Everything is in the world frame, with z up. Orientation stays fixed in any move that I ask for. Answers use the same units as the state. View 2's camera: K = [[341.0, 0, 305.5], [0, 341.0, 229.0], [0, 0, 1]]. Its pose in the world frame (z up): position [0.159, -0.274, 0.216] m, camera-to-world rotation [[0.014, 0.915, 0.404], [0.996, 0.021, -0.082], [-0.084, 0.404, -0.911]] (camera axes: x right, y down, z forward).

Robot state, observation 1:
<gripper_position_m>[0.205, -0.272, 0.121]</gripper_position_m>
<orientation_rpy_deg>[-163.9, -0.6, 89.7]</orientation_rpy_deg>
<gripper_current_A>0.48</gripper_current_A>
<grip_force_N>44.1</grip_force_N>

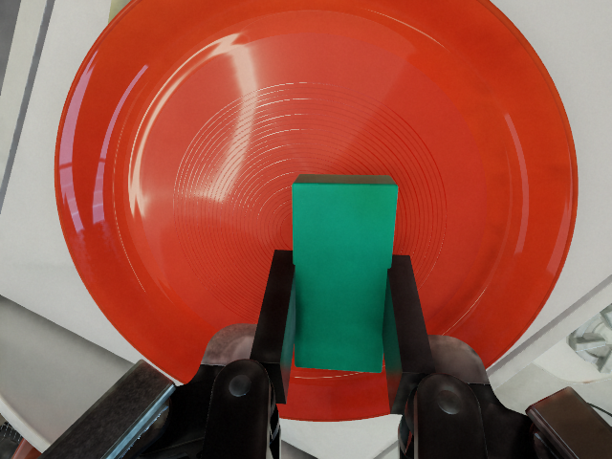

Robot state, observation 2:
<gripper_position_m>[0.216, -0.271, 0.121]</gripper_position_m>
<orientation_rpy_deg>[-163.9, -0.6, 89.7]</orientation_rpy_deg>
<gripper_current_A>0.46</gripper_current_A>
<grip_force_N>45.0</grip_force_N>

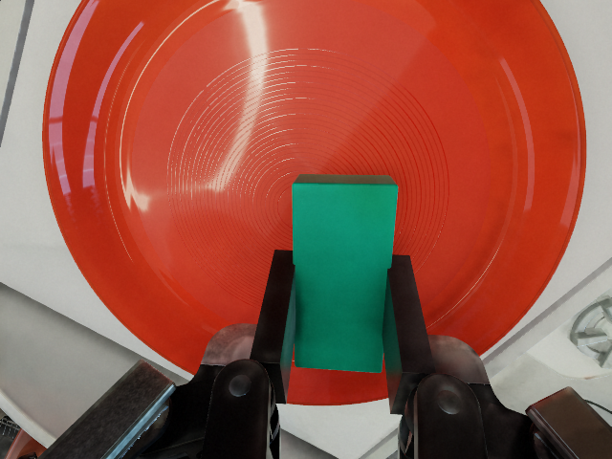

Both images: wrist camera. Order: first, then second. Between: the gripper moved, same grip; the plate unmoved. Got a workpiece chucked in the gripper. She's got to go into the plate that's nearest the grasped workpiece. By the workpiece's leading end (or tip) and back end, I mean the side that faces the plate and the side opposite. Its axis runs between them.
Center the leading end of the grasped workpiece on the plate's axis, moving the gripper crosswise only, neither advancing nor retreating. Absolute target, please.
[0.207, -0.287, 0.121]

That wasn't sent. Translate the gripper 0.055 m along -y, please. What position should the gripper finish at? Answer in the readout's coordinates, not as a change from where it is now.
[0.216, -0.326, 0.121]
